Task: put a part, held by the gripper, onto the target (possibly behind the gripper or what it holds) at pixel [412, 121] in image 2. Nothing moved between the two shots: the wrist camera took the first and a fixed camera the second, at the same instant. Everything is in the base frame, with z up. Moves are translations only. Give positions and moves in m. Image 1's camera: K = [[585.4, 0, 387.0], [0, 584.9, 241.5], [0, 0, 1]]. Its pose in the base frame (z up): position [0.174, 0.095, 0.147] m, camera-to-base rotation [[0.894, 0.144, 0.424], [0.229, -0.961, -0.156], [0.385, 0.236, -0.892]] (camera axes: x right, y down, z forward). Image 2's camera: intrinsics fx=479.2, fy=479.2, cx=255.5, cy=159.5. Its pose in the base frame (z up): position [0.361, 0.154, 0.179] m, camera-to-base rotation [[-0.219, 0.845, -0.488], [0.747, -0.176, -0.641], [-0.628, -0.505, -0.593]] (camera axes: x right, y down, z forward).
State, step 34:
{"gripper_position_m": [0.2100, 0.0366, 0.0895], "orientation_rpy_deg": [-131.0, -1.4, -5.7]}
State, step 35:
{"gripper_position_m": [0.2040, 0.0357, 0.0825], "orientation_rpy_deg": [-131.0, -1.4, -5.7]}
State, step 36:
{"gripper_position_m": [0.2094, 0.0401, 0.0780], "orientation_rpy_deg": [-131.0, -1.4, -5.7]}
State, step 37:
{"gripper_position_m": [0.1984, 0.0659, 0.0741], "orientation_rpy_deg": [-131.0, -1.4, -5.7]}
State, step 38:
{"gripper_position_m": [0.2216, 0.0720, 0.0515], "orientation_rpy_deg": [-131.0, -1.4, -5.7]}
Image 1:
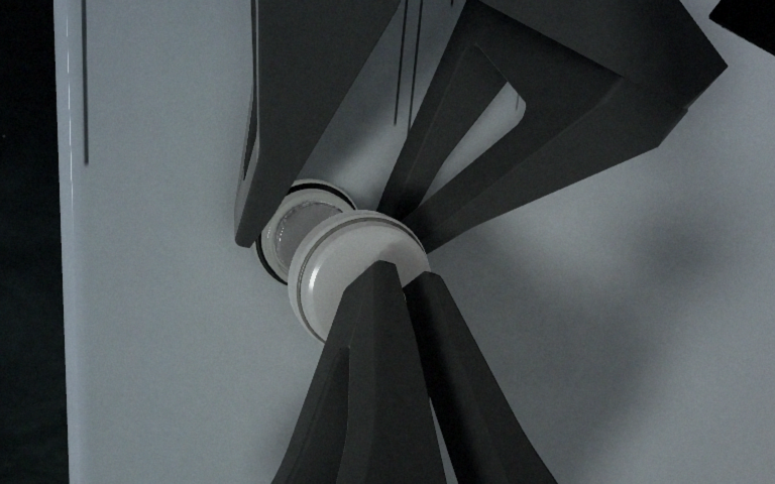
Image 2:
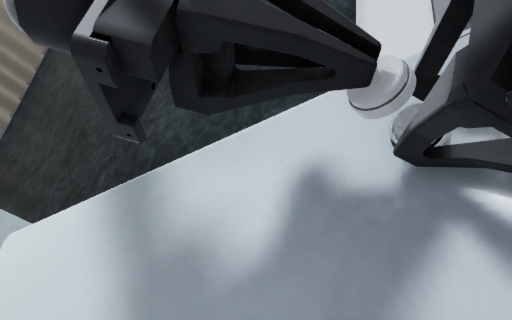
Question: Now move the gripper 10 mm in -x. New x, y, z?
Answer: [0.2116, 0.0720, 0.0515]
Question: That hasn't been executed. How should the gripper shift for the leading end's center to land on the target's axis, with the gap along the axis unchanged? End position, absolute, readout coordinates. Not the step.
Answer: [0.2202, 0.0734, 0.0515]
